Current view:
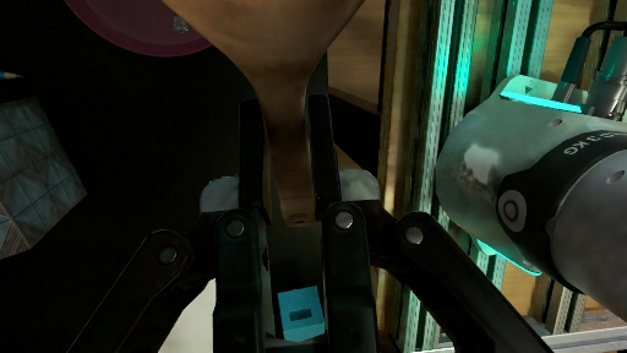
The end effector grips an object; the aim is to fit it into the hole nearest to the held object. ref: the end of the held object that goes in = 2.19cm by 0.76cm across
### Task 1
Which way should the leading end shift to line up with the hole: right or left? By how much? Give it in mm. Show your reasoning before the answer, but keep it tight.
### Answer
Leading end at x=300, y=222, hole at x=300, y=314
Gap along the axis ≈ 178.2 mm
Pushed straight in, it lands at x=306, y=315
Its miss has a component of 5.6 px right
Scale that way ≈ 0.92 px/mm
Offset = 5.6 / 0.92 = 6.1 mm
Answer: Left, 6.1 mm

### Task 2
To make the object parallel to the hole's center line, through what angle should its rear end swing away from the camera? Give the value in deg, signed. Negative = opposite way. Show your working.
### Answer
If it were straight, the object would be seen about 35° from end-on
It's seen about 11° from end-on
Its rear end leans 35 - 11 = 24° closer to the camera, so its leading end points farther from the camera
Answer: 24

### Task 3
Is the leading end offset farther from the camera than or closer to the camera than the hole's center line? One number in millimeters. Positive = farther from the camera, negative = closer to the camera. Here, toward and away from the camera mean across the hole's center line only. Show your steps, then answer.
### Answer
Leading end at x=300, y=222, hole at x=300, y=314
Gap along the axis ≈ 178.2 mm
Pushed straight in, it lands at x=306, y=315
Its miss has a component of 1.4 px closer to the camera
Scale that way ≈ 0.89 px/mm
Offset = 1.4 / 0.89 = 1.6 mm
Answer: -1.6

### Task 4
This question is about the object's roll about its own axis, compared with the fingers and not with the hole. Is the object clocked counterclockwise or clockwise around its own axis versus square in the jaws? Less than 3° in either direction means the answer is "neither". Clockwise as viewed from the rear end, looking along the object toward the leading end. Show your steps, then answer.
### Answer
Across its leading end, its midline runs from x=291, y=222 to x=309, y=221
Square in the fingers, that would run from x=291, y=222 to x=309, y=221
So it's rolled about 0°
Answer: neither
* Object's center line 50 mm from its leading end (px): x=298, y=207
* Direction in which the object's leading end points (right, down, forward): [0.00, 0.29, 0.96]
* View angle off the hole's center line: 22°
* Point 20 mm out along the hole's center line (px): x=299, y=307
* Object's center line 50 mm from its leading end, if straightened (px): x=297, y=179
